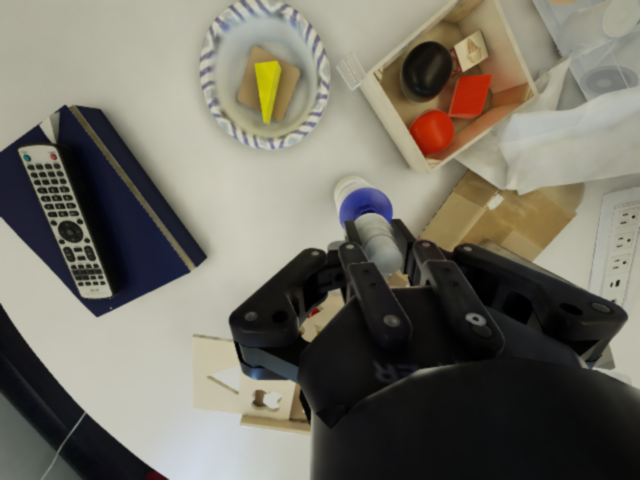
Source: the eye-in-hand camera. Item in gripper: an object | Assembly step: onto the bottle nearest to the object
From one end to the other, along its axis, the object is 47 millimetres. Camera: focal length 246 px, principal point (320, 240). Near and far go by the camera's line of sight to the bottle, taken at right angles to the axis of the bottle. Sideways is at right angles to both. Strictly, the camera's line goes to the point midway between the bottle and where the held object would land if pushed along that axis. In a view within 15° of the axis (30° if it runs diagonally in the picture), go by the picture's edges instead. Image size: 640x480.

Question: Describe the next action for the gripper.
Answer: Move the object 4.1 mm right and 6.1 mm farther from the camera. Then slide it straight on.

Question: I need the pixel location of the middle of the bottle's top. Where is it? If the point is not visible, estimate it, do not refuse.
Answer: (369, 220)

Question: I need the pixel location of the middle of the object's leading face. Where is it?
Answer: (369, 231)

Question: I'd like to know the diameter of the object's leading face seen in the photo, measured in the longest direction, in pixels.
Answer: 39

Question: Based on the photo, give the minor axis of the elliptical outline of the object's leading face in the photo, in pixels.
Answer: 36

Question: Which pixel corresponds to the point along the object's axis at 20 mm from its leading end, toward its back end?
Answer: (375, 242)

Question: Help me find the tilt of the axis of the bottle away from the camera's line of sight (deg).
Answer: 19

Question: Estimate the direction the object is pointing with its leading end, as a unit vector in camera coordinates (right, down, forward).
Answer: [0.01, -0.36, 0.93]

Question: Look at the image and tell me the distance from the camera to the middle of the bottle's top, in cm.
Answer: 21.9 cm

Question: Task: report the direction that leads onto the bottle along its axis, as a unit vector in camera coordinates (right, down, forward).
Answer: [0.01, -0.35, 0.94]

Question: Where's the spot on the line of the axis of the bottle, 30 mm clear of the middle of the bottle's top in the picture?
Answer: (376, 230)

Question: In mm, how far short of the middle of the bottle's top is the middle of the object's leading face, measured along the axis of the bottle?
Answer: Can't tell exactly at this size: about 25 to 48 mm. A closer look would settle it.

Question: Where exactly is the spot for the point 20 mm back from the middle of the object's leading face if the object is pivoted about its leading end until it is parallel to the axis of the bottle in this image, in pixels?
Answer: (375, 241)
